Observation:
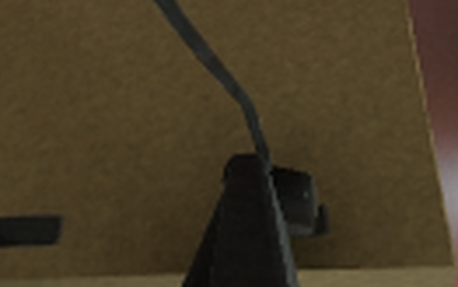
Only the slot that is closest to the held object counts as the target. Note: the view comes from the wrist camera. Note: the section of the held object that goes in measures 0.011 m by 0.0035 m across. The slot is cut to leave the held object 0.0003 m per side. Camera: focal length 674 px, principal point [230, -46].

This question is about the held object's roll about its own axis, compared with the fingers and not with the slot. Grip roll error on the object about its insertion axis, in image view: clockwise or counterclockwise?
clockwise

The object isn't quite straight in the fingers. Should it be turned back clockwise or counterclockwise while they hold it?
It should be turned back counterclockwise, 17 degrees.

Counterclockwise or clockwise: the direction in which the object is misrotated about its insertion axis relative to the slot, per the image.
clockwise

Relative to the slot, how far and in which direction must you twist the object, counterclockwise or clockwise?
Twist it 15° counterclockwise.
